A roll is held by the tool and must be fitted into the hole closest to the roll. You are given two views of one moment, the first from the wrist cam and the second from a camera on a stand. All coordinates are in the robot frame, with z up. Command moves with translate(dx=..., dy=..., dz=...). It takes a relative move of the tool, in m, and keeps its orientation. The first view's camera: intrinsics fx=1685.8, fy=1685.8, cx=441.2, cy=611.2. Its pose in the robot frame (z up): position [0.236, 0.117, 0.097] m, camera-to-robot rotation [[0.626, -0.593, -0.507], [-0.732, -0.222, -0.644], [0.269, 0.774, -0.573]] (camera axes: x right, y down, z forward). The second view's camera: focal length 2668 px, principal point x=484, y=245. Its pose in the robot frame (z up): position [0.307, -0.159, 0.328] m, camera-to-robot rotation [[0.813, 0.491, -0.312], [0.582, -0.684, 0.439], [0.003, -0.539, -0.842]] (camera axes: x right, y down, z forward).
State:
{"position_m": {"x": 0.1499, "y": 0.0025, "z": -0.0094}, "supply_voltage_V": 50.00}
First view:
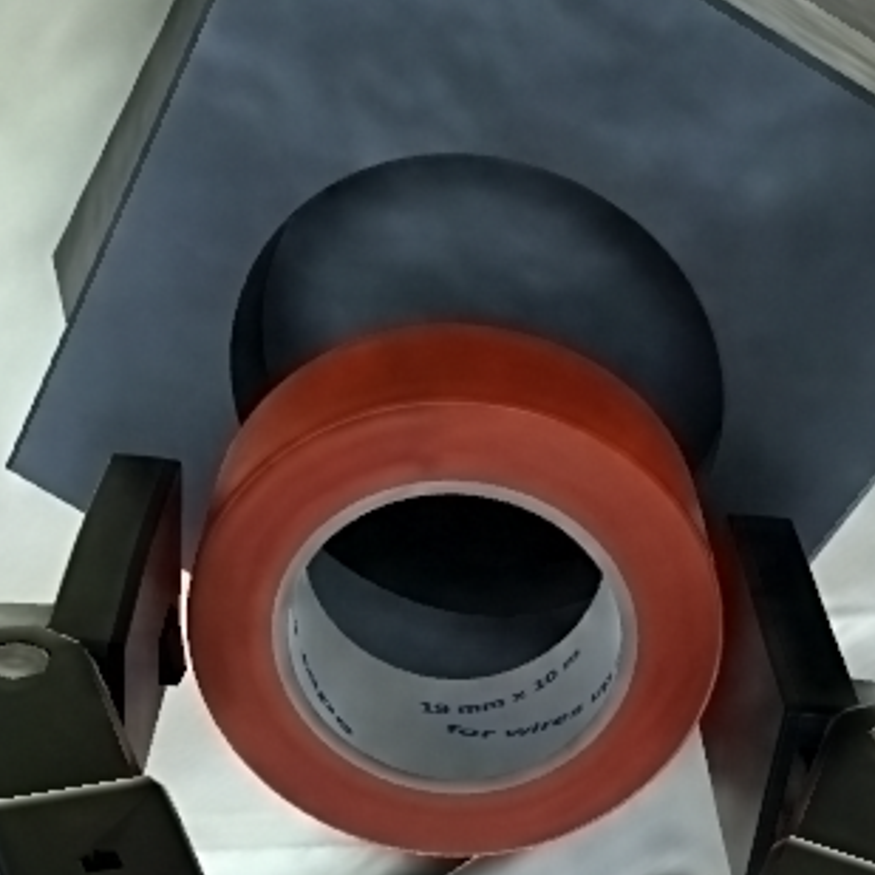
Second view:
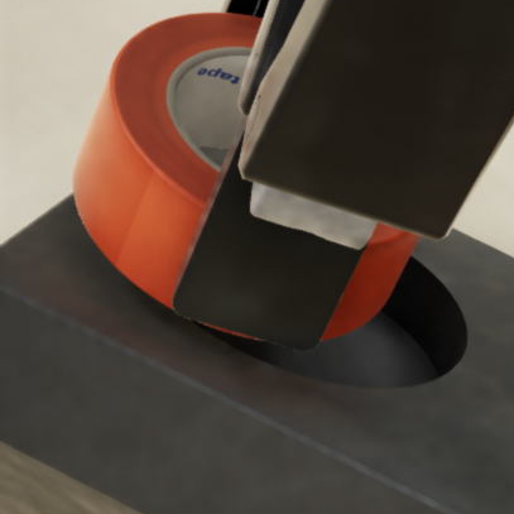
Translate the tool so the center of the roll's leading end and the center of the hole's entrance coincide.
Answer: translate(dx=0.0105, dy=0.0023, dz=-0.0122)
